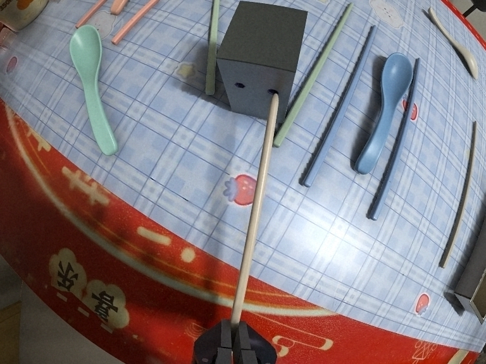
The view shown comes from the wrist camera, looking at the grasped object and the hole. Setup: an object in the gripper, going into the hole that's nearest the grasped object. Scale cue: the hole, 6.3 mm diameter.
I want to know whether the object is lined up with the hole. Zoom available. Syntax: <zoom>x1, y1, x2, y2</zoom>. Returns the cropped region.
<zoom>230, 70, 330, 170</zoom>
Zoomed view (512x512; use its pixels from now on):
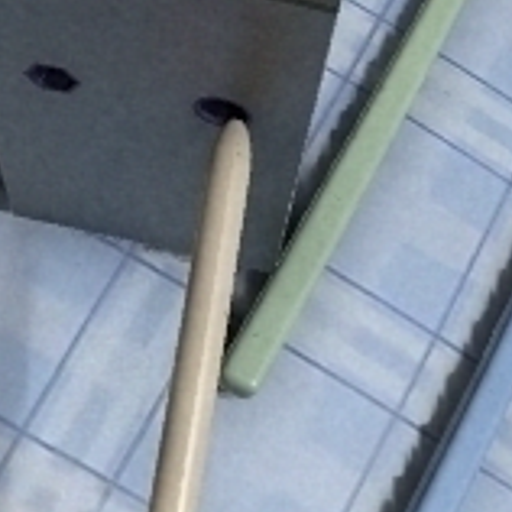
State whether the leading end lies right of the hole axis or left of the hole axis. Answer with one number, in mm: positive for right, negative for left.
+2
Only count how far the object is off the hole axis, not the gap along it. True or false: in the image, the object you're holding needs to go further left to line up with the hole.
True
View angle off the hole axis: 62°
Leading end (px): (236, 119)
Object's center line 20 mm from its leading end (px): (212, 272)
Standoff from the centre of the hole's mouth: 0 mm
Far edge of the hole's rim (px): (220, 124)
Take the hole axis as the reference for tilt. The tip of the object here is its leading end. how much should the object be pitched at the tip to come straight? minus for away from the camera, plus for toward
-7°
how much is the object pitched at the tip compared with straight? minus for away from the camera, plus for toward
+7°
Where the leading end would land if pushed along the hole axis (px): (236, 117)
